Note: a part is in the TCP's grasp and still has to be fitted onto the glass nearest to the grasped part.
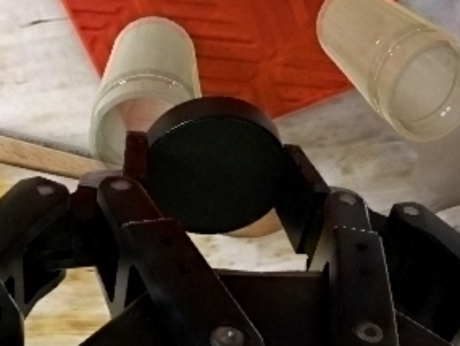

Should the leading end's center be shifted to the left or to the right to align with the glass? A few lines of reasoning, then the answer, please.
Leading end at (211, 159), glass at (145, 143)
Gap along the axis ≈ 17.9 mm
Pushed straight on, it lands at (208, 134)
Its miss has a component of 63.5 px to the right
Scale that way ≈ 2.6 px/mm
Offset = 63.5 / 2.6 = 24.4 mm
Final answer: left

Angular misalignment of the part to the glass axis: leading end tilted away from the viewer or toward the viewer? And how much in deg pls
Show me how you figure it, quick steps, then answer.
If it were straight, the part would be seen about 32° from end-on
It's seen about 37° from end-on
Its rear end leans 37 - 32 = 5° away from the viewer, so its leading end points toward the viewer
Final answer: toward, 5 degrees

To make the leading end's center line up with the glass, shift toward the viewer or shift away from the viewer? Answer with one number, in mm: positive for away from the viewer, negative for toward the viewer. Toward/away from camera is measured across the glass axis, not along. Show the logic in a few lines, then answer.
Leading end at (211, 159), glass at (145, 143)
Gap along the axis ≈ 17.9 mm
Pushed straight on, it lands at (208, 134)
Its miss has a component of 7.7 px toward the viewer
Scale that way ≈ 2.27 px/mm
Offset = 7.7 / 2.27 = 3.4 mm
Final answer: 3.4

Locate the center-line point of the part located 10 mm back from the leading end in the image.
(214, 177)

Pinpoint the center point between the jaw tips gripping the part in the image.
(209, 160)

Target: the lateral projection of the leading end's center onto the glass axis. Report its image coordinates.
(142, 168)

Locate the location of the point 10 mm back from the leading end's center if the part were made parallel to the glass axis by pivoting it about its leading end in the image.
(213, 175)
